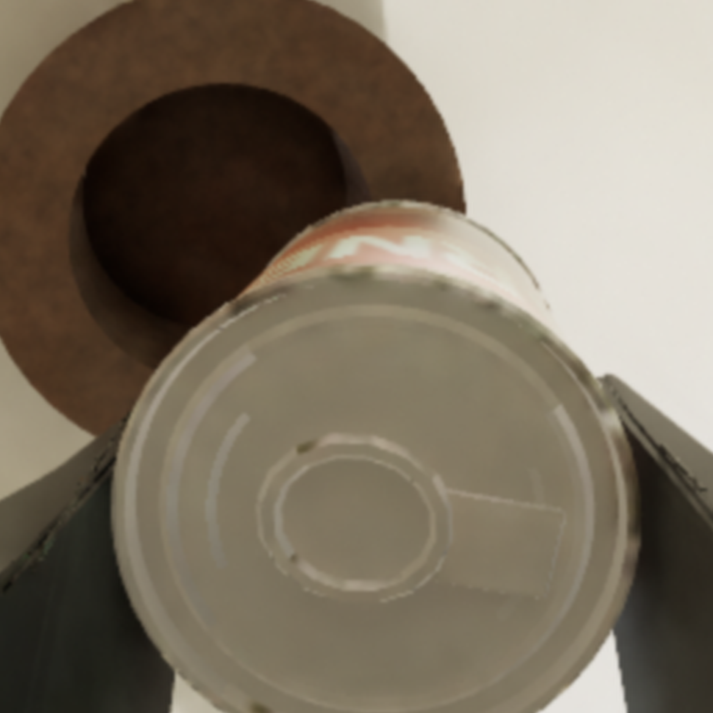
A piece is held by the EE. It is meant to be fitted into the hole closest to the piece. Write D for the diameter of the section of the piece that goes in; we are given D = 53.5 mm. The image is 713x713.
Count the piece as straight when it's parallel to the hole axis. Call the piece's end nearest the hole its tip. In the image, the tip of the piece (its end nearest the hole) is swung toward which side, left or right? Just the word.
right
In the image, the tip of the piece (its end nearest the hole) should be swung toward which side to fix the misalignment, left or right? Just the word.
left
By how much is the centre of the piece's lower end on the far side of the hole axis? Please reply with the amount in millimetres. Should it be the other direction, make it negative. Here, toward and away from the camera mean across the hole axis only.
24.0
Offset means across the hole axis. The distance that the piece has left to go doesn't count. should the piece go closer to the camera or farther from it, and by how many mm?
closer to the camera, 24.0 mm
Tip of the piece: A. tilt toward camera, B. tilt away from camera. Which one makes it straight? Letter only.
A
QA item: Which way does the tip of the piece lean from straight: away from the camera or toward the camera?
The tip leans 12° away from the camera.
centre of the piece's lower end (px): (397, 361)
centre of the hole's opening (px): (222, 238)
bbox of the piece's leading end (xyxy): [239, 200, 557, 512]
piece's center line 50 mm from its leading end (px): (386, 446)
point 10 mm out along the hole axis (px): (225, 251)
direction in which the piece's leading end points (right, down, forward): [-0.04, -0.17, 0.98]
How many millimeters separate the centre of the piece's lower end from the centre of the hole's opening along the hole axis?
Can't tell exactly from nearly end-on: about 15 to 37 mm. A look from the side would settle it.
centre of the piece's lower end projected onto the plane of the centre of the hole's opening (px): (368, 310)
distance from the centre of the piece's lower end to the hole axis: 31.3 mm
